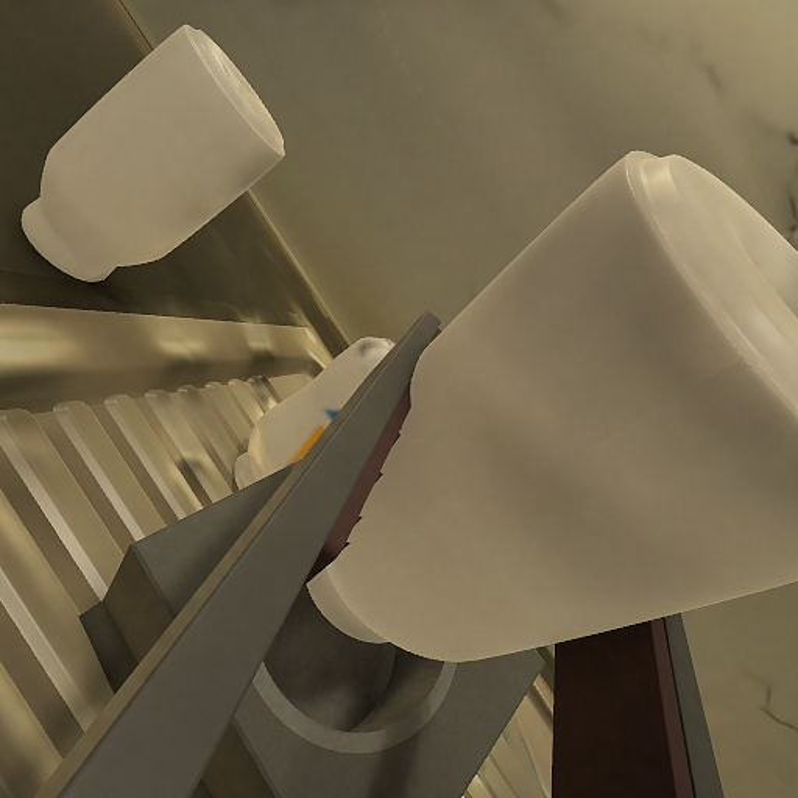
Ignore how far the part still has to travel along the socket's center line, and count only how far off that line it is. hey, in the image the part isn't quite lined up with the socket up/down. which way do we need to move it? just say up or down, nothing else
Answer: down
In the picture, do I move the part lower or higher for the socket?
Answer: Move it lower in the picture.
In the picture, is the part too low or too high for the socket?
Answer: It's too high in the picture.
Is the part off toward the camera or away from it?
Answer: away
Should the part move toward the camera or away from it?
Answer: toward
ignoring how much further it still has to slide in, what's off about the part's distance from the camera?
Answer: it's too far
